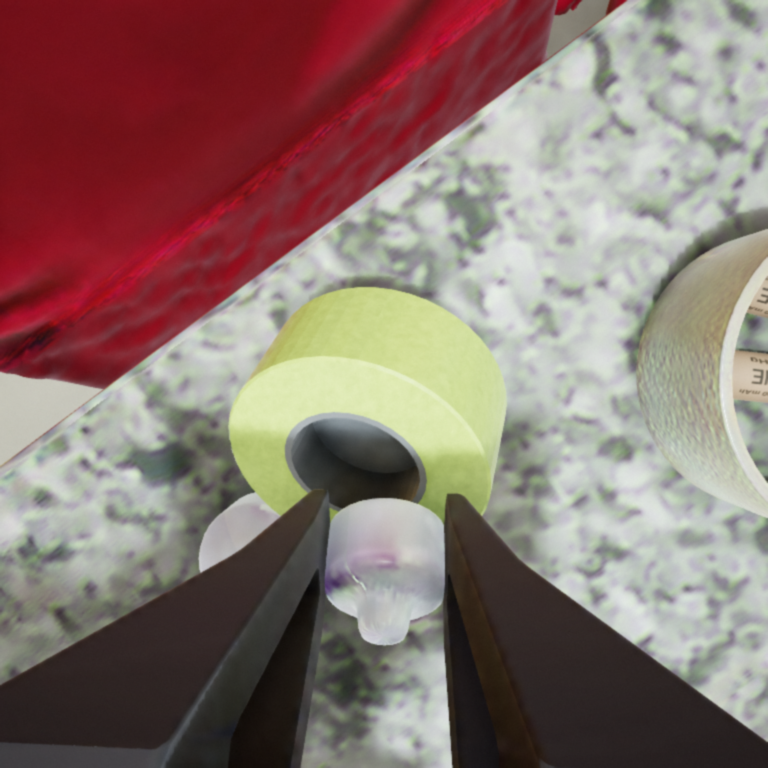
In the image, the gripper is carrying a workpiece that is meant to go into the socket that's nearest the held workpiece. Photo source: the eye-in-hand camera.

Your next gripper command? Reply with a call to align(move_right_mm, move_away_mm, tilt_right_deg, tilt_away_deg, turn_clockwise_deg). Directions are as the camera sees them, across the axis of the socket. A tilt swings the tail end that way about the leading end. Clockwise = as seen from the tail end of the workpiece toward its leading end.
align(-10.4, -0.5, -13, -1, 0)
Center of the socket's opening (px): (354, 468)
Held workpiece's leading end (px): (387, 532)
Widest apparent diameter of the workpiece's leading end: 119 px
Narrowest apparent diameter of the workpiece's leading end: 69 px
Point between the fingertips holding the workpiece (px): (386, 519)
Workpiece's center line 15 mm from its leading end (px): (384, 604)
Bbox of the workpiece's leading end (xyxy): [327, 495, 447, 564]
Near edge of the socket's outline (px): (368, 423)
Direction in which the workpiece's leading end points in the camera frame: [0.04, -0.69, 0.73]
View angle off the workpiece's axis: 56 deg
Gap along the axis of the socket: 11.6 mm
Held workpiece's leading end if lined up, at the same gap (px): (336, 511)
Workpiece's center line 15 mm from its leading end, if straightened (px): (365, 598)
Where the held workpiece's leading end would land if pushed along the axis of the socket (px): (401, 488)
